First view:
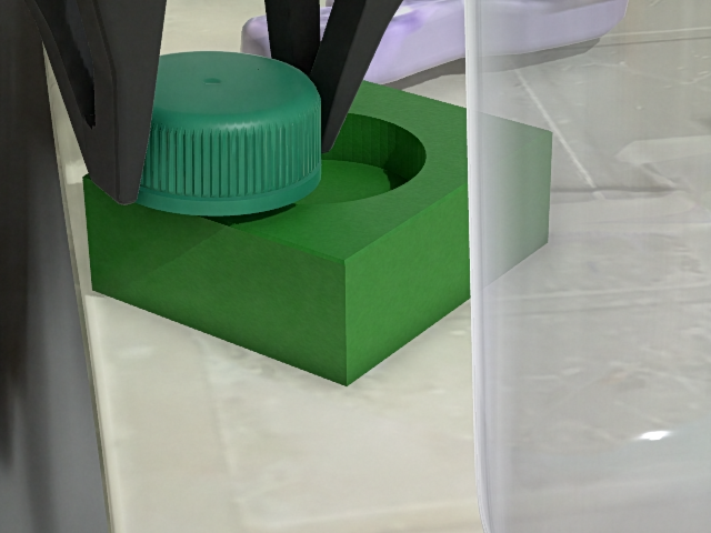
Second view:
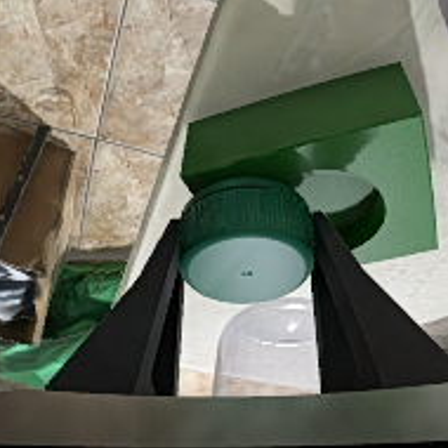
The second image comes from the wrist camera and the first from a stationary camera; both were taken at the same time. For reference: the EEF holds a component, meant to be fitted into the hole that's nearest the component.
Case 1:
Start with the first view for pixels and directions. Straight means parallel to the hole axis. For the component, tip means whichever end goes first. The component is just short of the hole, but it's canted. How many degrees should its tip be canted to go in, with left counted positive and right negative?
-2.9°
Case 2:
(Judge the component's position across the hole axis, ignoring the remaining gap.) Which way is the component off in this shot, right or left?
It's off to the left.
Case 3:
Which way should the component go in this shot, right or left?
It should go right.
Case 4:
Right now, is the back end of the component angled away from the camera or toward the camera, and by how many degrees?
Away from the camera, 2.3 degrees
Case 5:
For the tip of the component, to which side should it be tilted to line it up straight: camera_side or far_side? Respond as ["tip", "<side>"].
["tip", "far_side"]
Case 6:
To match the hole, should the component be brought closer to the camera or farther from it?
Farther
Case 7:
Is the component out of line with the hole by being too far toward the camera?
Yes
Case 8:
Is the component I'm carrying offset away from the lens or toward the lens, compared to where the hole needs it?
It's offset toward the lens.
